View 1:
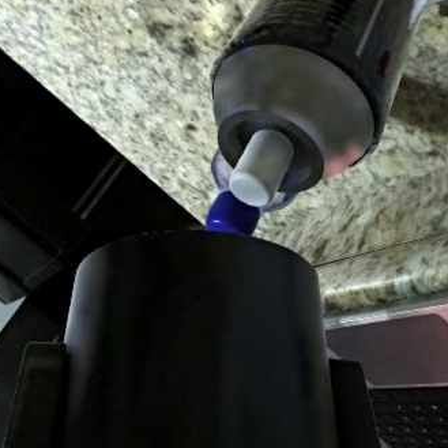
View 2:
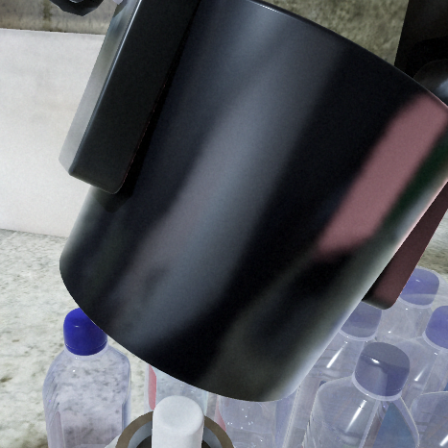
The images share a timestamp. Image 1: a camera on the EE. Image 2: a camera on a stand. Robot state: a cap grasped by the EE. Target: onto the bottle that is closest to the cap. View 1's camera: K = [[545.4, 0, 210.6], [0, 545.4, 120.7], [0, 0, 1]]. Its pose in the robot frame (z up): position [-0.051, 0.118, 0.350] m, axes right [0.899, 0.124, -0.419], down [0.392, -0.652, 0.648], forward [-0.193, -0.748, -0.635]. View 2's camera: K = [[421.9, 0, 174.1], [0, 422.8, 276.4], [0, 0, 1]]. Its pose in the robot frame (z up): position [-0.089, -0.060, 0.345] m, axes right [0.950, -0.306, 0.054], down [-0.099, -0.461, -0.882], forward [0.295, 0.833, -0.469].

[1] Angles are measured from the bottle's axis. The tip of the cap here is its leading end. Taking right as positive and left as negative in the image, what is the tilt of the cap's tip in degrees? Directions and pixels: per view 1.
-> -24°
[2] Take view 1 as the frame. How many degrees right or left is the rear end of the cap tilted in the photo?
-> 24° right.
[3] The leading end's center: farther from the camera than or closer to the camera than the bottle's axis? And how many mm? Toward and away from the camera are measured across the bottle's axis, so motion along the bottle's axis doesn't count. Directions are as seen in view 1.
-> 0.3 mm closer
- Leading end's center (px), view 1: [197, 287]
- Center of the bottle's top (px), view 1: [248, 192]
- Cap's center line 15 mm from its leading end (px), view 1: [195, 360]
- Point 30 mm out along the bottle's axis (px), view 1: [196, 295]
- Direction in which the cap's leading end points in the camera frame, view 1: [0.01, -0.77, 0.64]
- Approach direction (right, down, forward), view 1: [0.42, -0.65, 0.64]
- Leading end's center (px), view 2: [184, 306]
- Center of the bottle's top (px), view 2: [178, 411]
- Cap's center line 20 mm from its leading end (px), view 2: [234, 218]
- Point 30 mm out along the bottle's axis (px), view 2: [187, 299]
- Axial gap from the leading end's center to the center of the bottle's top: 28.3 mm
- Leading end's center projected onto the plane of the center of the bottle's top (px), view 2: [176, 411]
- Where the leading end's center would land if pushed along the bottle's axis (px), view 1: [247, 191]
